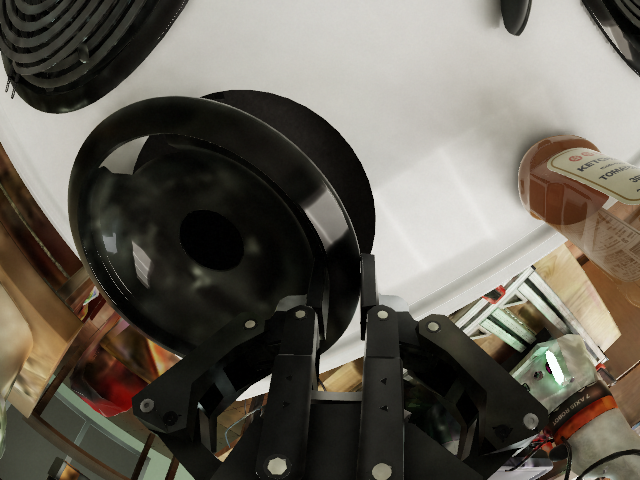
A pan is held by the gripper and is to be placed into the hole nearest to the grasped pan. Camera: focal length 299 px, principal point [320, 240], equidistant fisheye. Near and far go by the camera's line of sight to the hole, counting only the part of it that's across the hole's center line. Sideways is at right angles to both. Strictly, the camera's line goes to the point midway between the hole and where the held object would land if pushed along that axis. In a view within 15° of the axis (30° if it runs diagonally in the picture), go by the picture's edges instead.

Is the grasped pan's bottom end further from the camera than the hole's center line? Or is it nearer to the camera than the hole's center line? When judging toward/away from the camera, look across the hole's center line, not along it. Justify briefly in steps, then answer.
Leading end at [211, 240], hole at [240, 226]
Gap along the axis ≈ 11.4 mm
Pushed straight in, it lands at [217, 233]
Its miss has a component of 19.4 px further from the camera
Scale that way ≈ 1.23 px/mm
Offset = 19.4 / 1.23 = 15.8 mm
Final answer: further
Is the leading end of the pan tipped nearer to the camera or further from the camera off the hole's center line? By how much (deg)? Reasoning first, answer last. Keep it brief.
Leading end at [211, 240]
30 mm back along its center line: [191, 268]
If it were straight, that would be at [192, 264]
The difference has a component of 3.4 px further from the camera
At about 1.25 px/mm, that's 3.4 / 1.25 = 2.7 mm
Its rear end leans asin(2.7 / 30) = 5° that way, so its leading end points nearer to the camera
Final answer: nearer, 5°
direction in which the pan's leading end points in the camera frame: [0.10, -0.53, 0.84]
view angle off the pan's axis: 42°
